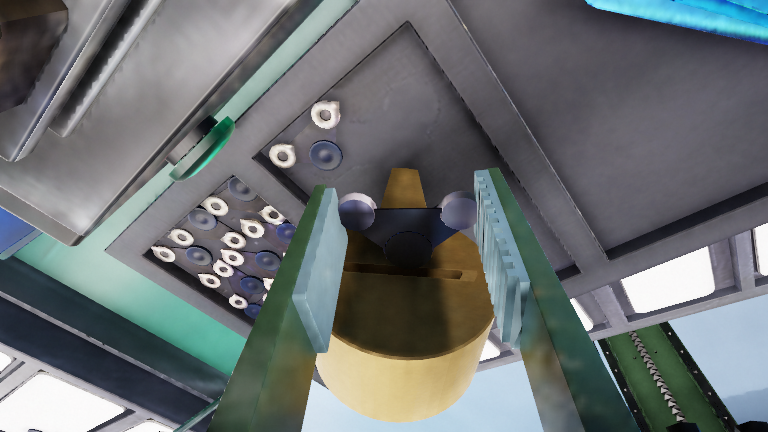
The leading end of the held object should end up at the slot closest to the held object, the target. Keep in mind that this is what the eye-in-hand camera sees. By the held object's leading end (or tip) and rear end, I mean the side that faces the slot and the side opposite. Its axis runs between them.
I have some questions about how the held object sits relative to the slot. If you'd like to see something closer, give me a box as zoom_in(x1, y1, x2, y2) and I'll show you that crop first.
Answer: zoom_in(250, 100, 510, 360)
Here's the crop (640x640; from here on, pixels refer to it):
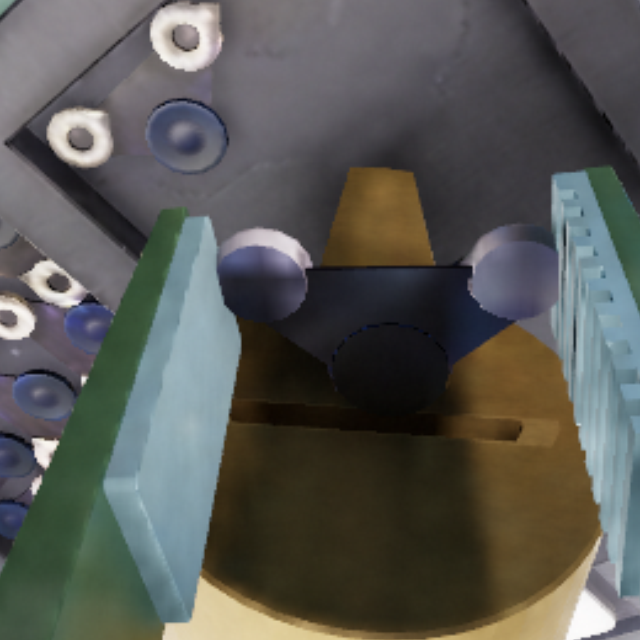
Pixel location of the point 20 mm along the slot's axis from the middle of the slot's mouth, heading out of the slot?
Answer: (383, 315)
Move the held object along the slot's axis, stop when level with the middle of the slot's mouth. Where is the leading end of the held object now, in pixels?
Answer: (390, 421)
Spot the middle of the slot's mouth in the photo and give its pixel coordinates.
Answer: (373, 420)
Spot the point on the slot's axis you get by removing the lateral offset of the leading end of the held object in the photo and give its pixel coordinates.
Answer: (374, 414)
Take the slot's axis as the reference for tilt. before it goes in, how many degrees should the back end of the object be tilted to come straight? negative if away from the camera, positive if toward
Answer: +4°
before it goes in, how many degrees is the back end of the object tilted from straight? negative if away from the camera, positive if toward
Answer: -4°
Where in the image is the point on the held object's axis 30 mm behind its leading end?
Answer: (388, 237)
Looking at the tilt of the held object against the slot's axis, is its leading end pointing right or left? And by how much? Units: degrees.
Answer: right, 5 deg
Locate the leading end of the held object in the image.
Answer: (390, 415)
